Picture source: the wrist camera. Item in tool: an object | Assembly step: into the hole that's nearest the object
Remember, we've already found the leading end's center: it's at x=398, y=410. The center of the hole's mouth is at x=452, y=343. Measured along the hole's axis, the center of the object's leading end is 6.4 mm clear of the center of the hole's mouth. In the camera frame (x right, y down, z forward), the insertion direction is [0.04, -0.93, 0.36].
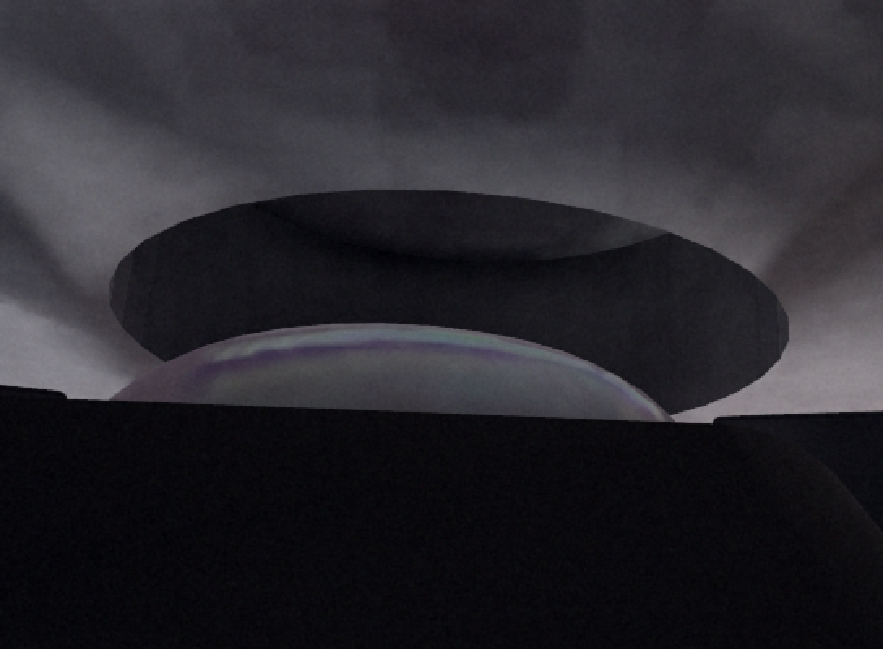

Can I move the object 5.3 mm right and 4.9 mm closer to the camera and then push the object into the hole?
Yes. It's already straight, so go ahead.
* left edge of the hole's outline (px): x=116, y=319
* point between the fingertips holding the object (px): x=394, y=472
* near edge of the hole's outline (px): x=472, y=192
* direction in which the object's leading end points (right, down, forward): [0.00, -0.92, 0.38]
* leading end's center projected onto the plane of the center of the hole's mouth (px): x=402, y=354
